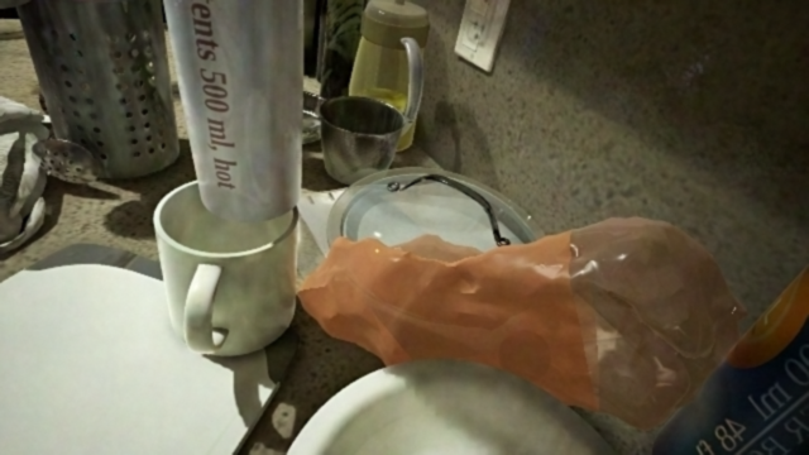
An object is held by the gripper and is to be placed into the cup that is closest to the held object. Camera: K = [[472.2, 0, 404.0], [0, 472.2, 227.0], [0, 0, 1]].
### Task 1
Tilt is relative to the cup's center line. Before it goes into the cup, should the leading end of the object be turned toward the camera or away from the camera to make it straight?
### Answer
toward

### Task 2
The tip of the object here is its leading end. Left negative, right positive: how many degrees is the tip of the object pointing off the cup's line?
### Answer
3°

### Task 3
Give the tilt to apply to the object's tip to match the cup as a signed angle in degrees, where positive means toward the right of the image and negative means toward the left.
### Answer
-3°

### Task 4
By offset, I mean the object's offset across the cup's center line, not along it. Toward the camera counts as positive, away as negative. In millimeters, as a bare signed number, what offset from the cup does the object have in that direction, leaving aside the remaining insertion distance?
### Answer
-19.4

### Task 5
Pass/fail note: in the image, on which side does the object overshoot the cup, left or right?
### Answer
Right
